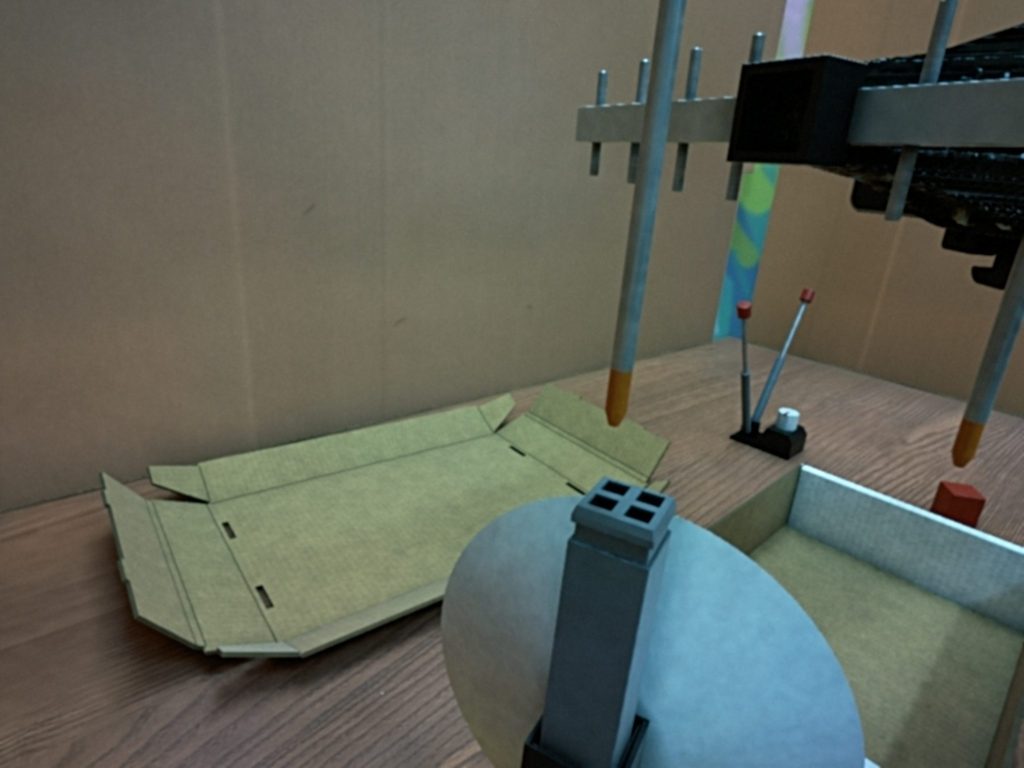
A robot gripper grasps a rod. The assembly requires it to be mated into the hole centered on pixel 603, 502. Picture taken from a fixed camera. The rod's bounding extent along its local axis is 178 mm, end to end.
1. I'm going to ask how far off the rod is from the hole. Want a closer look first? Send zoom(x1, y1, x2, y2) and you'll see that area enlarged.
zoom(430, 280, 710, 560)
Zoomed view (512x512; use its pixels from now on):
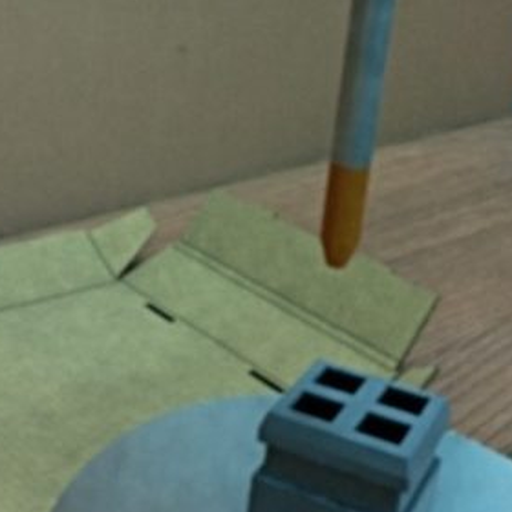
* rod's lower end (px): (335, 266)
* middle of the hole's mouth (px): (316, 406)
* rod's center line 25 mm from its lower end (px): (362, 75)
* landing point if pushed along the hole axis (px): (318, 382)

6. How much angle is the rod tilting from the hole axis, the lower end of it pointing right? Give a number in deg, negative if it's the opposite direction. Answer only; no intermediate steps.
0

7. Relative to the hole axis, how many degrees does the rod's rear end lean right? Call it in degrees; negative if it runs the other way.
0

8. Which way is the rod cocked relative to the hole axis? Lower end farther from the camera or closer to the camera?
closer

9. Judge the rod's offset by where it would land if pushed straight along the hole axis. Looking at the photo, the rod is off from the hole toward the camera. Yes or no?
No
